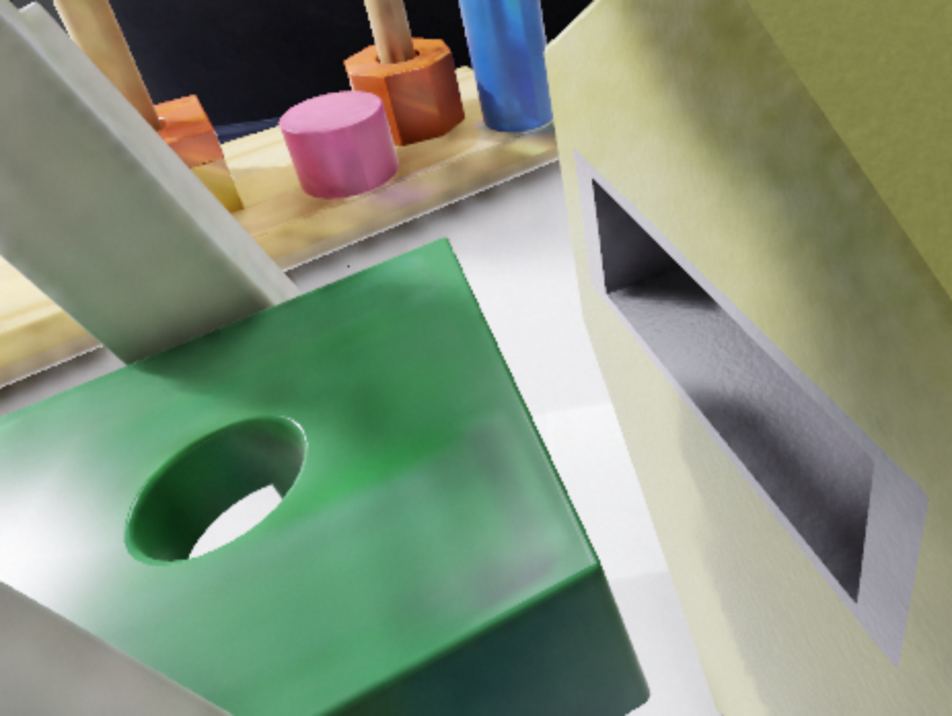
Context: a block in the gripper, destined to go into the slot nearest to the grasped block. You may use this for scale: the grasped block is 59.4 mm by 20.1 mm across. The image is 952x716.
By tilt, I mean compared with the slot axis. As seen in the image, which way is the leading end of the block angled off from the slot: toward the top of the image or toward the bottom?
top
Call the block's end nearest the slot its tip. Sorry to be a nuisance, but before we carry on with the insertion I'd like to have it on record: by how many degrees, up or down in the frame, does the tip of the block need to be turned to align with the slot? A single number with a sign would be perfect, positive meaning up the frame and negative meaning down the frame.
-3°
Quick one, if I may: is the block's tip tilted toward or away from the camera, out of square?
Toward
